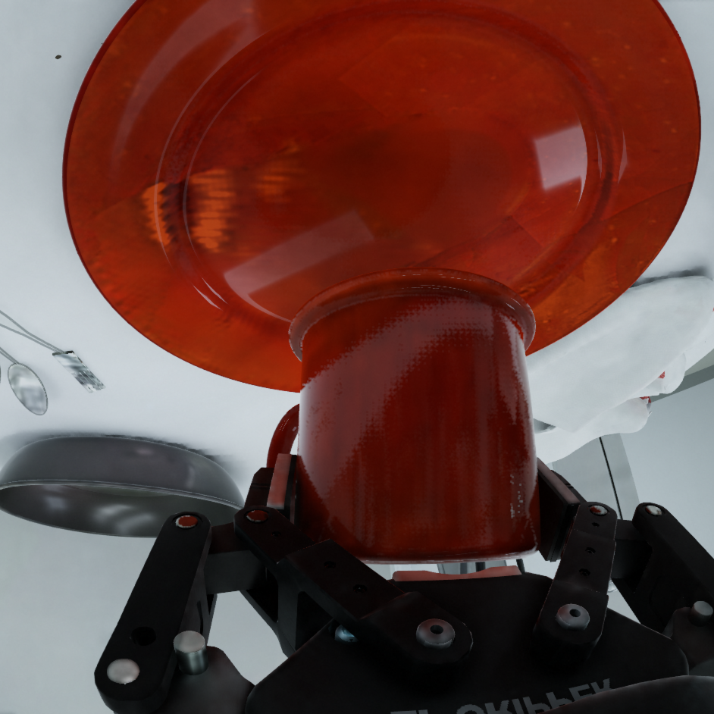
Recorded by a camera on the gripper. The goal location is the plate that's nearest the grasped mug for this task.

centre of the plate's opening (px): [389, 240]
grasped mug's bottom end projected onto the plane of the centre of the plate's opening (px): [395, 267]
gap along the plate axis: 35 mm
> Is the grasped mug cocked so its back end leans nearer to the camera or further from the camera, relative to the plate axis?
further
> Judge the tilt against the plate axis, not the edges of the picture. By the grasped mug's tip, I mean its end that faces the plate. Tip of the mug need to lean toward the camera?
No
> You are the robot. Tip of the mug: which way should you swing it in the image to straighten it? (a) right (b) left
b
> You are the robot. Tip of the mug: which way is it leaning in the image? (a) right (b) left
a
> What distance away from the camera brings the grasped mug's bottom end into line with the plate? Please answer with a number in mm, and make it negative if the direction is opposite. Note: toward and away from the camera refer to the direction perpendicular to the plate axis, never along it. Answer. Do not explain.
-17
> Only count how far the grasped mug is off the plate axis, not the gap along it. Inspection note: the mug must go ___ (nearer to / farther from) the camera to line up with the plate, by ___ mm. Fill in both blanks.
Nearer to, 17 mm
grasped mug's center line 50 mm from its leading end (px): [416, 471]
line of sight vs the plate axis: 47 degrees
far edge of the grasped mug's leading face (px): [423, 383]
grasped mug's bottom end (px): [412, 338]
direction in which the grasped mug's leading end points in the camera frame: [0.04, -0.91, 0.41]
